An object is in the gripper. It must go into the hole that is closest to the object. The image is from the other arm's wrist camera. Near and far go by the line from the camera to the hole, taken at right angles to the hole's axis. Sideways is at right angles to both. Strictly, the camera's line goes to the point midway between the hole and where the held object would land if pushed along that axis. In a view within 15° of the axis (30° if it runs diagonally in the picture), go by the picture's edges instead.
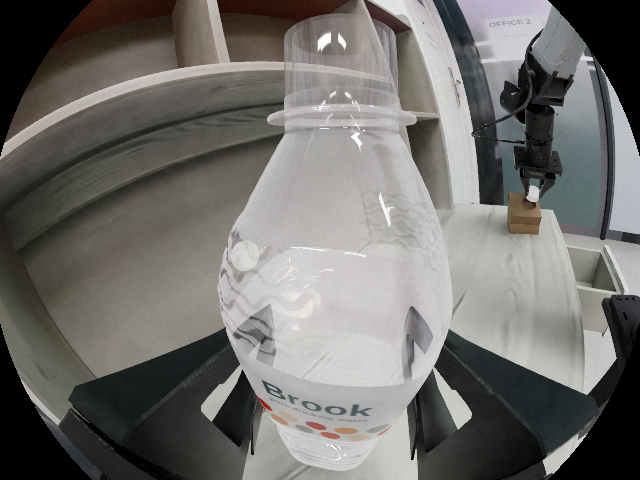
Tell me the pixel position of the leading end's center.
(532, 196)
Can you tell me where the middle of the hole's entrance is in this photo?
(528, 203)
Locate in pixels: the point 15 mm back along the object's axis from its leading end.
(533, 191)
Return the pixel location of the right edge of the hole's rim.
(535, 205)
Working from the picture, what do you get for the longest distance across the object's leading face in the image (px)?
13
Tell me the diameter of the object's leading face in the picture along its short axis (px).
10
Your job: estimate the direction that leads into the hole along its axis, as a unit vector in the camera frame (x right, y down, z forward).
[0.49, 0.58, 0.65]
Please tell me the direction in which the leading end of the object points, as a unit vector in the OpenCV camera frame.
[0.49, 0.58, 0.65]
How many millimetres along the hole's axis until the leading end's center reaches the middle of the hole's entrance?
Can't tell exactly at this size: about 0 to 29 mm. A closer look would help.
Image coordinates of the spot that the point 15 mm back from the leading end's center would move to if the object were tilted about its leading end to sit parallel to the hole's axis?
(532, 191)
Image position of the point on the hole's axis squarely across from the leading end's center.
(529, 199)
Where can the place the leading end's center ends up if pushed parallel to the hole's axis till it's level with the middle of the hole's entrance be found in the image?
(531, 200)
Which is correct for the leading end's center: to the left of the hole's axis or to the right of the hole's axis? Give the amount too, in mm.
Can't tell exactly from this view: probably between 1.0 mm right and 12.0 mm right. I'd look again from closer, or from another side.
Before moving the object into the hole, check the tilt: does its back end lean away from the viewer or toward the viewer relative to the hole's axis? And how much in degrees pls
0°
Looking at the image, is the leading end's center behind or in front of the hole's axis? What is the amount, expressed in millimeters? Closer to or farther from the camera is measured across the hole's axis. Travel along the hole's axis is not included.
Can't tell exactly from this view: probably between 7.0 mm behind and 21.0 mm behind. I'd look again from closer, or from another side.
